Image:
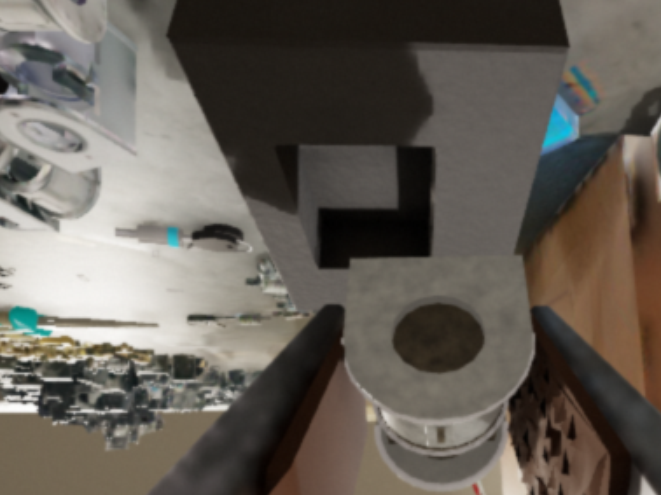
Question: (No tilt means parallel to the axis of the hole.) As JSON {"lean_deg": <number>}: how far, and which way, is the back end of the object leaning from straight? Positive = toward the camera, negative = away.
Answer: {"lean_deg": 5}

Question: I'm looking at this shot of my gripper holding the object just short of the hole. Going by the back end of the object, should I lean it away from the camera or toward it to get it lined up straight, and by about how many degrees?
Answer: Away from the camera, 5°

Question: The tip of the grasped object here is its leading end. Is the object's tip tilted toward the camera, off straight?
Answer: No.

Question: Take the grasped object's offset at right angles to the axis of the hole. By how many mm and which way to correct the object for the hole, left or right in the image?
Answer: 15.5 mm left

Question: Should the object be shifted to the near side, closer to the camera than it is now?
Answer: No

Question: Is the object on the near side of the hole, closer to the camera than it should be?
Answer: Yes

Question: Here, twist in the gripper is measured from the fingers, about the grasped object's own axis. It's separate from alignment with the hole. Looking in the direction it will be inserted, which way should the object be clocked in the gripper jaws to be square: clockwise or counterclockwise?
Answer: Clockwise

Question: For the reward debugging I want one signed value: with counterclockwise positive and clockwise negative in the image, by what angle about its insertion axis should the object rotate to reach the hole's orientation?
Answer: -3°

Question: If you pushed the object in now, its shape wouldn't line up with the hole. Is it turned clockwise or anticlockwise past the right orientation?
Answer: It's turned anticlockwise past it.
